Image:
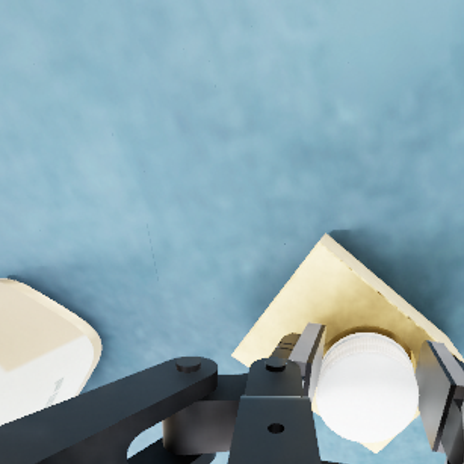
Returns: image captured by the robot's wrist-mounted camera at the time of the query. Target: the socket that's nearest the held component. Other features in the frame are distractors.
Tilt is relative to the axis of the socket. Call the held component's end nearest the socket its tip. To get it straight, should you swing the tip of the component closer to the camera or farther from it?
closer

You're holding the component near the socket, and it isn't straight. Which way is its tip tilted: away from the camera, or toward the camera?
away
